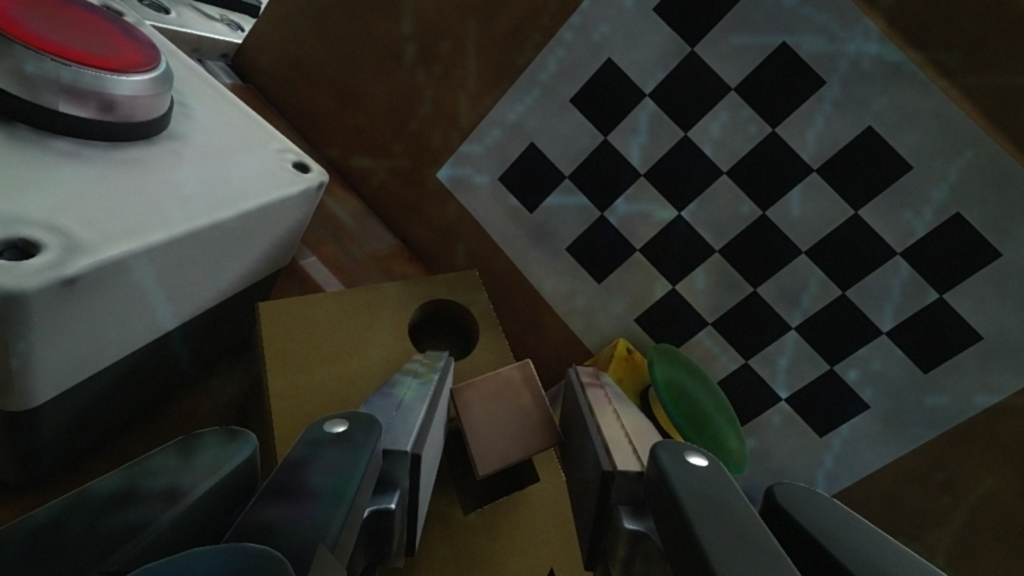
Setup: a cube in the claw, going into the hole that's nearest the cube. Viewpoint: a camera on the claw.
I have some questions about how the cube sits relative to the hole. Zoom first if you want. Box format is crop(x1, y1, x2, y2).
crop(410, 310, 650, 550)
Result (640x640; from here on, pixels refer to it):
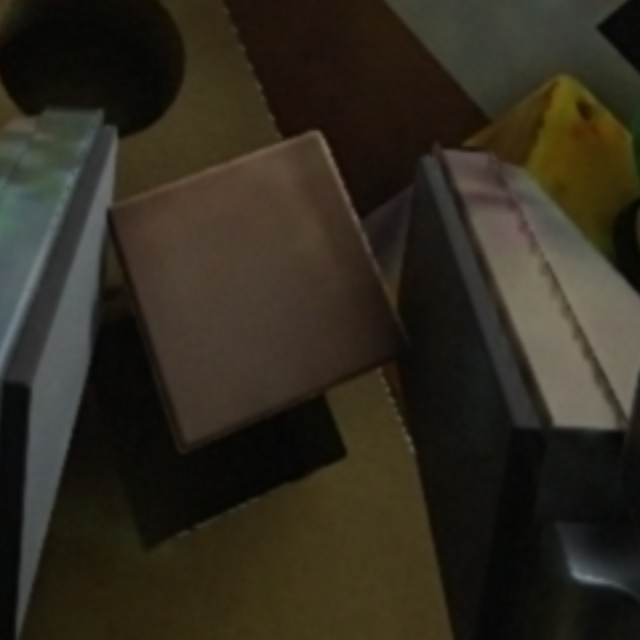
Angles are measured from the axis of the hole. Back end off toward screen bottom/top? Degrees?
Toward screen bottom, 8°
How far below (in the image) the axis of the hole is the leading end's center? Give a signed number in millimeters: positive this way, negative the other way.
-6
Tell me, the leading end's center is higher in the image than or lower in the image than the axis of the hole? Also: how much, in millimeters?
Higher, 6 mm
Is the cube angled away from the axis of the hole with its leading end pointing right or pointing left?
Right
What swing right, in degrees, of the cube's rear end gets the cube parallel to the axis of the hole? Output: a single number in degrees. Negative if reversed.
13
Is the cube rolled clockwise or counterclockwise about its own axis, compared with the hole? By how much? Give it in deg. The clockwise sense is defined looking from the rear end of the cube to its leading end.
0°
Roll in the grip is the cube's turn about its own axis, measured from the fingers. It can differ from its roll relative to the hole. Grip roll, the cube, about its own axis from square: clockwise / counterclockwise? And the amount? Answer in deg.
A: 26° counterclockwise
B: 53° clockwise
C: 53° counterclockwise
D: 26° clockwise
A
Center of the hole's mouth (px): [210, 385]
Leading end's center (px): [240, 310]
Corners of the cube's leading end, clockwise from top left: [113, 250], [295, 181], [372, 371], [179, 455]
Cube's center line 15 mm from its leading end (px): [252, 286]
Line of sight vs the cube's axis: 8°
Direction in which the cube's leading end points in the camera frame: [-0.09, 0.45, 0.89]
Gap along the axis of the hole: 4 mm
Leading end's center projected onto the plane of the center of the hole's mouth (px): [229, 320]
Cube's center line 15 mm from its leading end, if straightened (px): [291, 264]
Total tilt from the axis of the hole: 15°
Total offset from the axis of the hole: 7 mm
